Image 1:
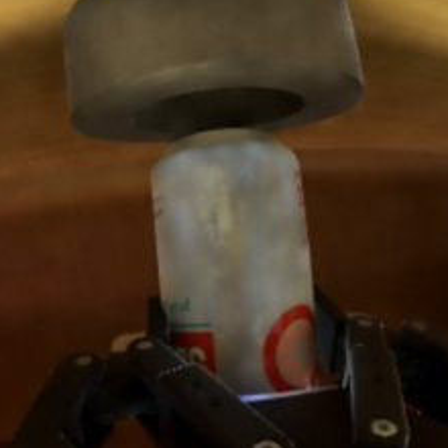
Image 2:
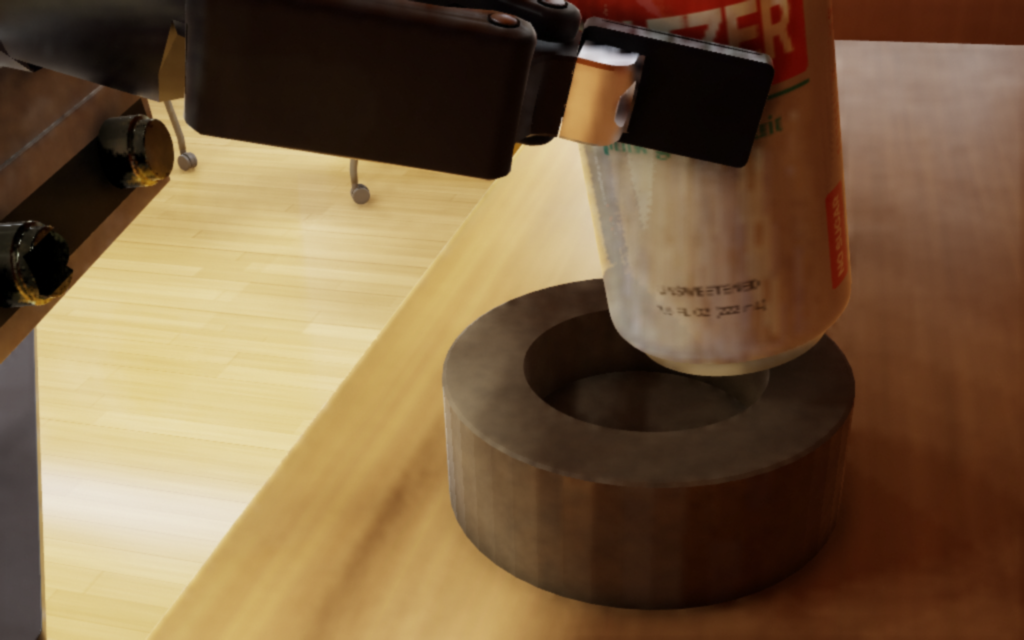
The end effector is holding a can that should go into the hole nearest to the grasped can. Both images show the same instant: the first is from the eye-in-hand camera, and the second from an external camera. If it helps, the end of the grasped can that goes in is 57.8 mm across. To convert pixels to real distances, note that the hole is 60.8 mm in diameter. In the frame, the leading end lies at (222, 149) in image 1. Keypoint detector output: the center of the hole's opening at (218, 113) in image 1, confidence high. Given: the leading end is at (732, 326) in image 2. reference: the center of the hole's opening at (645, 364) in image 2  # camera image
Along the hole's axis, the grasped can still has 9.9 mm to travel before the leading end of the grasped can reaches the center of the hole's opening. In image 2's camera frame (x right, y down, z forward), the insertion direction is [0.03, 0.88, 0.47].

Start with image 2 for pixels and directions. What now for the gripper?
Swing the can's tail end 10° right and 2° farther from the camera, pivoting on its leading end. Move the can 21 mm left and 4 mm closer to the camera. Then guide it straight in.
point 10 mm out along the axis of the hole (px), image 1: (222, 140)
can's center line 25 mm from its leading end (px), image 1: (229, 210)
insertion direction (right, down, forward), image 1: [-0.11, -0.98, -0.19]
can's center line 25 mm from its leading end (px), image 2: (720, 235)
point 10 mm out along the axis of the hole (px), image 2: (646, 328)
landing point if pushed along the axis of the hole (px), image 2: (729, 361)
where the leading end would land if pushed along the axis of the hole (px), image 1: (219, 125)
